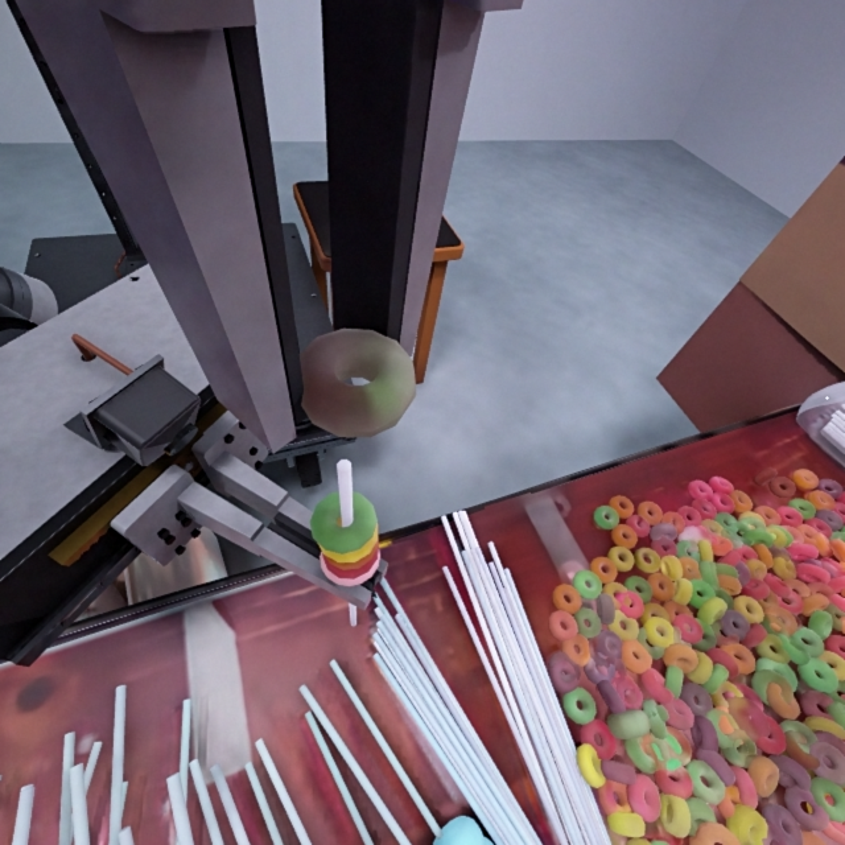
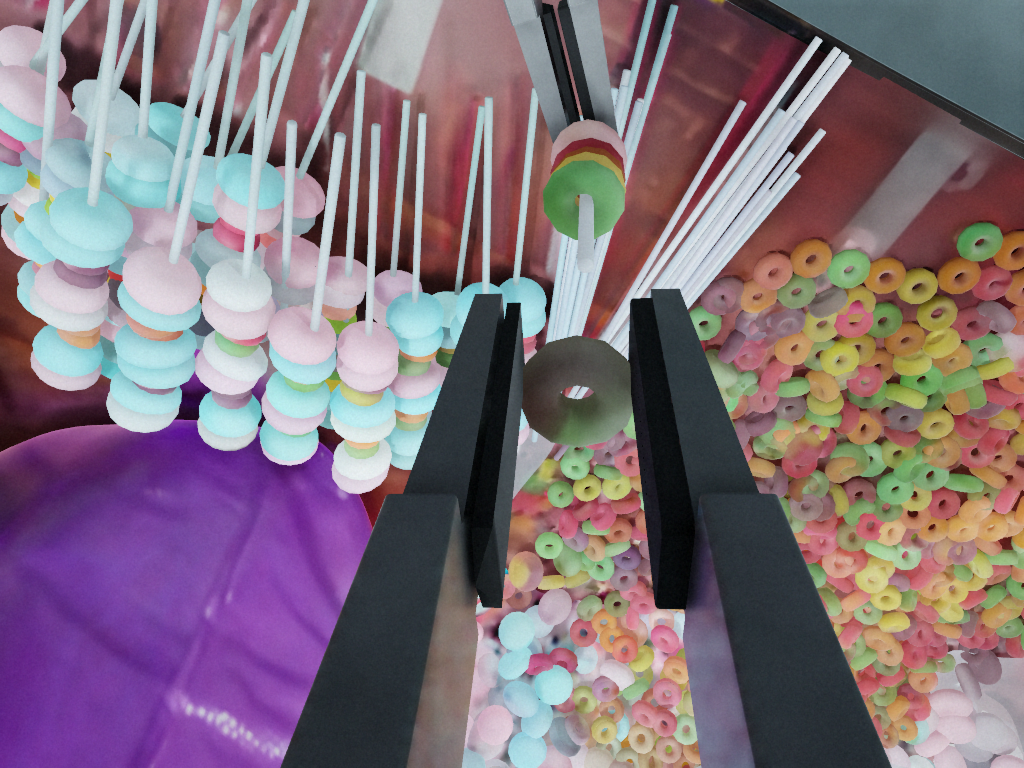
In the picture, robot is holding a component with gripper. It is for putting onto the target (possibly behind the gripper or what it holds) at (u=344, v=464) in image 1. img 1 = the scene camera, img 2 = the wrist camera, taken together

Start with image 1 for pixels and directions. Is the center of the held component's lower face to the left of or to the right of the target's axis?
right
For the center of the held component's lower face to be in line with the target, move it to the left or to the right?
left
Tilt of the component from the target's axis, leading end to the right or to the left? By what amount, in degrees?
left, 1°
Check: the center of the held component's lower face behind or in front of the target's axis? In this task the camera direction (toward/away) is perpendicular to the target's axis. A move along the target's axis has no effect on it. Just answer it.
in front
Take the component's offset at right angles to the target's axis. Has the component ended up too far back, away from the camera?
No
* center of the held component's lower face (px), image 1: (355, 397)
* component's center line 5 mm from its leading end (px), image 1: (356, 376)
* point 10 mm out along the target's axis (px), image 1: (343, 439)
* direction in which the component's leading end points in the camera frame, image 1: [-0.14, 0.59, 0.80]
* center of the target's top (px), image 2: (586, 266)
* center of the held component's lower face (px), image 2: (577, 378)
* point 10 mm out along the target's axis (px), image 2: (586, 291)
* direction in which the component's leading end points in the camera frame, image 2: [0.07, -0.58, 0.81]
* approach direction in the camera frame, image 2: [0.08, -0.58, 0.81]
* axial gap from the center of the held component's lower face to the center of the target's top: 29.1 mm
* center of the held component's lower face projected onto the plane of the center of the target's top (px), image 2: (577, 290)
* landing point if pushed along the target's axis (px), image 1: (355, 484)
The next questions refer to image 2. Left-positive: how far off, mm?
1.6 mm
